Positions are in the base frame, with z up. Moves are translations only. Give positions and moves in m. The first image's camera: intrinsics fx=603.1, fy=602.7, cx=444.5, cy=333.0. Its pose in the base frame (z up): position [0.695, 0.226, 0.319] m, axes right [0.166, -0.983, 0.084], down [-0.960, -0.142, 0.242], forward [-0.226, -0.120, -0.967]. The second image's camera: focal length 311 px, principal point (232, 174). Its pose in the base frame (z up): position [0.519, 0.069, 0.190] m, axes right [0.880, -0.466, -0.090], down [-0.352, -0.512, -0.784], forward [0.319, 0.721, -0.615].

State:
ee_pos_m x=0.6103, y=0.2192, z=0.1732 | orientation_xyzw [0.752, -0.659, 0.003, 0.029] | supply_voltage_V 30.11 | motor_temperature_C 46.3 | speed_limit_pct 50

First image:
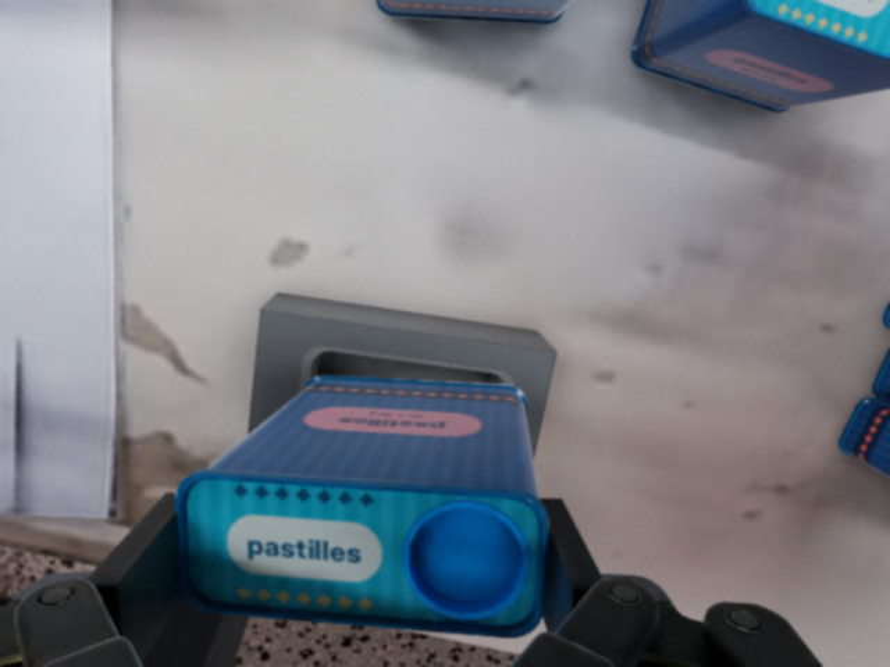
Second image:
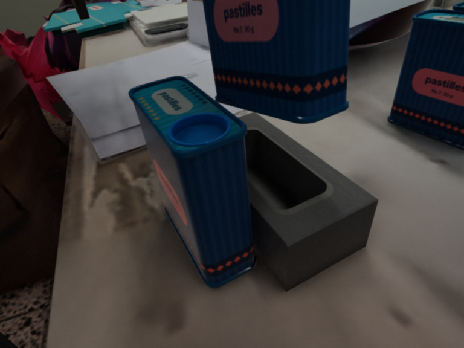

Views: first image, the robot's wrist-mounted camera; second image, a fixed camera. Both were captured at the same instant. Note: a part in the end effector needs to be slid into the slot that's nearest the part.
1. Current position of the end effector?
x=0.6103, y=0.2192, z=0.1732
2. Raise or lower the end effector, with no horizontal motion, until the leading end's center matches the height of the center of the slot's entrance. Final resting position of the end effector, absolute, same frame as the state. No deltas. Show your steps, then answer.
Now at x=0.6103, y=0.2192, z=0.1732
Move by x=0.0000, y=0.0000, z=-0.0398
x: 0.6103 + 0.0000 = 0.6103
y: 0.2192 + 0.0000 = 0.2192
z: 0.1732 - 0.0398 = 0.1334
Final answer: x=0.6103, y=0.2192, z=0.1334
